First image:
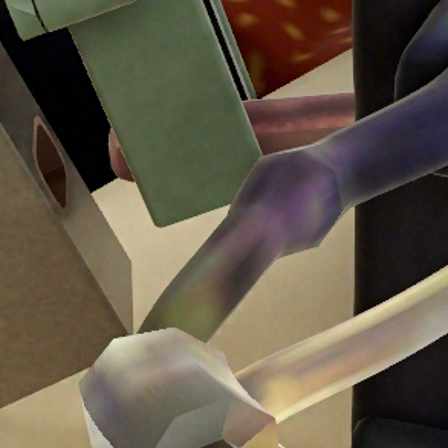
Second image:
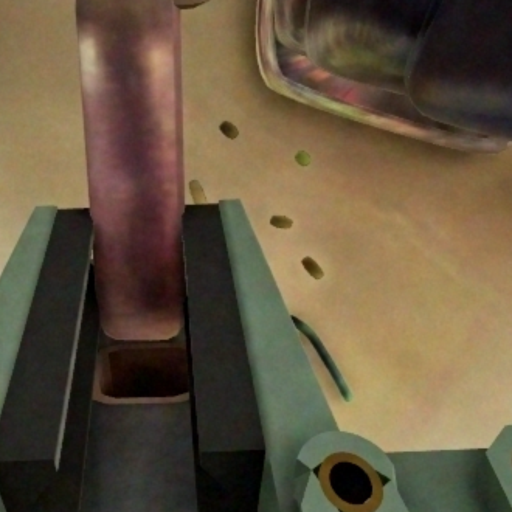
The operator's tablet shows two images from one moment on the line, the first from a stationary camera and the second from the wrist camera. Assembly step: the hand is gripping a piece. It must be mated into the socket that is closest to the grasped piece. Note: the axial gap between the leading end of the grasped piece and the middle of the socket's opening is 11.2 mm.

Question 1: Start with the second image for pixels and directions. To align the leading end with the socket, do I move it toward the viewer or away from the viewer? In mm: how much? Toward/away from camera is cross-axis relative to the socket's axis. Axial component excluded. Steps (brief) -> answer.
The second image: leading end at (146, 334), socket at (147, 371)
The first image: leading end at (108, 149), socket at (51, 165)
Let g be the gap along the axis, d the offset away from the second image's camera, and s the offset to the right in the second image
s ≈ 0.1 mm
In the second image it looks 7.4 mm out along the axis: 0.5 g + 0.87 d = 7.4
In the first image it looks 11.1 mm out along the axis: 0.98 g + 0.09 d - 0.2 s = 11.1
Solving: g = 11.2 mm, d = 2.1 mm
Answer: Toward, 2.1 mm
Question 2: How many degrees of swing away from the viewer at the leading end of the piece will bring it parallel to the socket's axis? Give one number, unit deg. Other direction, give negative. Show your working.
If it were straight, the piece would be seen about 34° from end-on
It's seen about 57° from end-on
Its rear end leans 57 - 34 = 23° away from the viewer, so its leading end points toward the viewer
Answer: 23
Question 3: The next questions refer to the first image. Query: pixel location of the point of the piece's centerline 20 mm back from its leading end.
(214, 139)
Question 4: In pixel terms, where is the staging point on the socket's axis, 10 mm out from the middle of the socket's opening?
(98, 142)
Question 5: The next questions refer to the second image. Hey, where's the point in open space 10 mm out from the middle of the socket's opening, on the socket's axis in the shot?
(146, 346)
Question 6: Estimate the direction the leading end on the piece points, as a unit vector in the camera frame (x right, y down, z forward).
[0.04, 0.96, 0.27]
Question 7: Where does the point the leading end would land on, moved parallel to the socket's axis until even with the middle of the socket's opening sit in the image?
(147, 363)
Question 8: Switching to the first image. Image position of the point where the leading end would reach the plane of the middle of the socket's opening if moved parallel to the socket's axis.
(56, 174)
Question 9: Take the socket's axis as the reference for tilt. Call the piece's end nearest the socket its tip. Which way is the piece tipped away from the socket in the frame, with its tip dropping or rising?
rising
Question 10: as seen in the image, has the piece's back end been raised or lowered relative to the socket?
it's been lowered.
